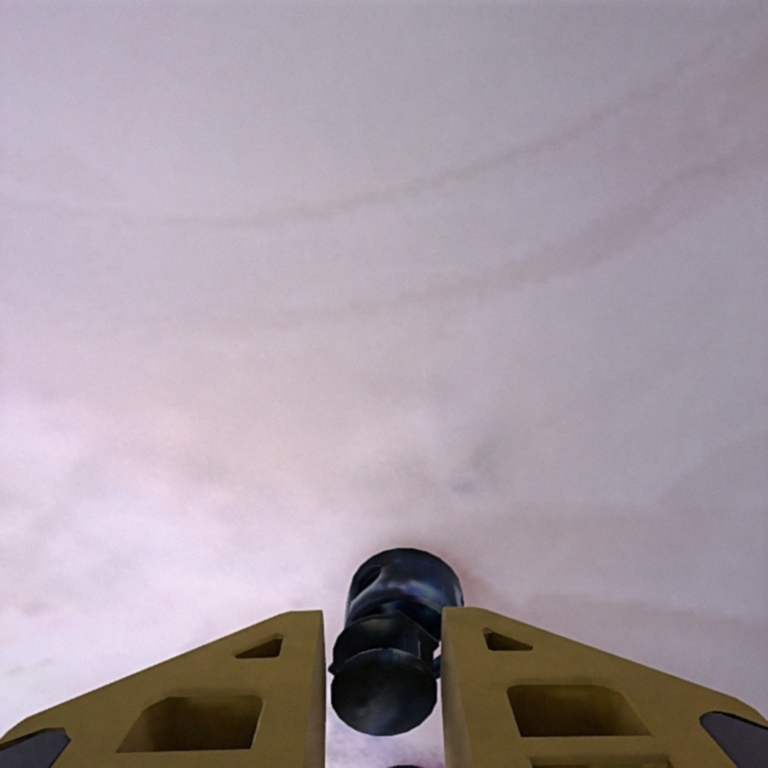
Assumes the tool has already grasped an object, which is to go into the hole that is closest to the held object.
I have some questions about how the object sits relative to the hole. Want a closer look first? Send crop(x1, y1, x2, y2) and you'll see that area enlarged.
crop(220, 510, 470, 760)
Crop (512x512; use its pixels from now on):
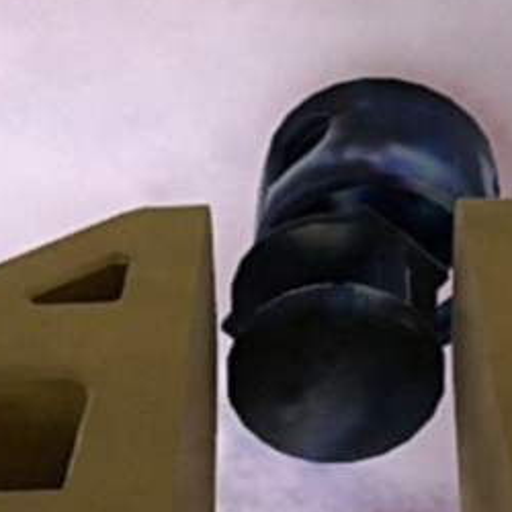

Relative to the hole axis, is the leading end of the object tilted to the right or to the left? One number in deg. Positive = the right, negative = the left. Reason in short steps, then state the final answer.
Leading end at [334, 293]
10 mm back along its center line: [336, 419]
If it were straight, that would be at [323, 420]
The difference has a component of 13.1 px to the right
At about 17.35 px/mm, that's 13.1 / 17.35 = 0.8 mm
Its back end leans asin(0.8 / 10) = 5° that way, so its leading end points to the left
Final answer: -5

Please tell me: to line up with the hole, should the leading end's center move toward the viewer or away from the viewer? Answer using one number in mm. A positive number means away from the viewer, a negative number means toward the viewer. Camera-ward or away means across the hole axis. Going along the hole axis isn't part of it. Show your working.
Leading end at [334, 293], hole at [375, 271]
Gap along the axis ≈ 2.0 mm
Pushed straight in, it lands at [335, 270]
Its miss has a component of 2.0 px away from the viewer
Scale that way ≈ 11.92 px/mm
Offset = 2.0 / 11.92 = 0.2 mm
Final answer: -0.2

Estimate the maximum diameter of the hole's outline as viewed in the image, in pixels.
205 px

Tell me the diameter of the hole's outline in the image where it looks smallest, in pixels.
158 px

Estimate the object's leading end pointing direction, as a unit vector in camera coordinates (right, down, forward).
[-0.02, -0.39, 0.92]

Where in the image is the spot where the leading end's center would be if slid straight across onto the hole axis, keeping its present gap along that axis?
[374, 294]
